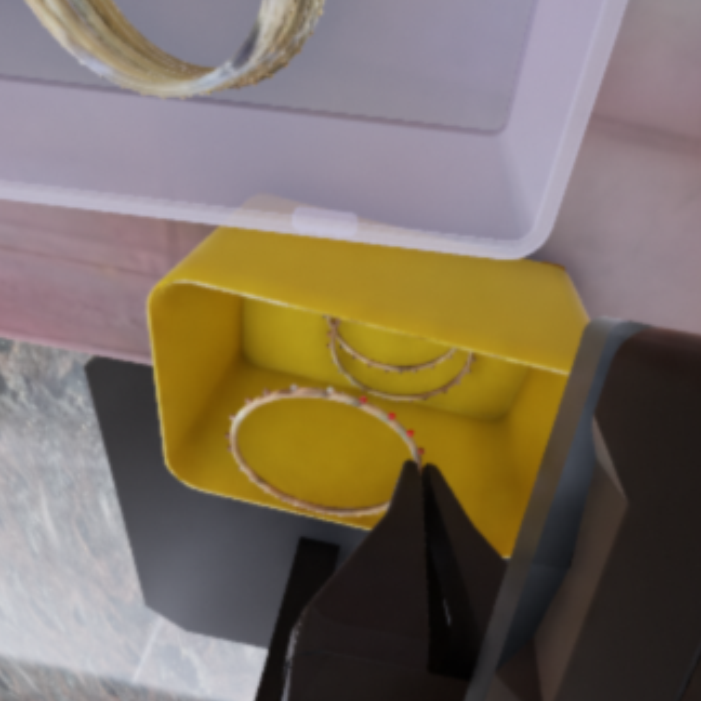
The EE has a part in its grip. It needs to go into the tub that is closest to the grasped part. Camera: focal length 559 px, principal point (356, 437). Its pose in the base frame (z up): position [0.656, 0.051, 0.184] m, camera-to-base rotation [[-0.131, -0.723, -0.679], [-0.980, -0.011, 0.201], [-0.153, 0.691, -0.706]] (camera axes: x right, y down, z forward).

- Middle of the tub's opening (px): (365, 442)
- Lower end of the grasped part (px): (325, 455)
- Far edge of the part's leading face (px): (315, 508)
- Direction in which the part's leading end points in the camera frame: [0.17, -0.75, 0.64]
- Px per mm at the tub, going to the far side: 2.4
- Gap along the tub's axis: 9 mm
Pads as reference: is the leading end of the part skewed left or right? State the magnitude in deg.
Can't tell exactly from this view: somewhere between 43 deg left and 13 deg right. A closer look or another angle would help.
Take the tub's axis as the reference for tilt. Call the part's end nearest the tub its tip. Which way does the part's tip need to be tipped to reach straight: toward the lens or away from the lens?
Away from the lens, by 5°.
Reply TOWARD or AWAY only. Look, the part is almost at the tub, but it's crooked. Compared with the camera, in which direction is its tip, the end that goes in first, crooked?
TOWARD
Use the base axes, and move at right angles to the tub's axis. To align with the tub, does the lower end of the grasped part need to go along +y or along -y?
-y
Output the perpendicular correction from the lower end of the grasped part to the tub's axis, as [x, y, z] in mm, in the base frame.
[-2.9, -9.9, 0.0]
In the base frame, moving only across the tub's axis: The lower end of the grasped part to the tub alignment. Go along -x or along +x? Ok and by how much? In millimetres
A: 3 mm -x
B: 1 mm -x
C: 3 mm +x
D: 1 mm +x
A
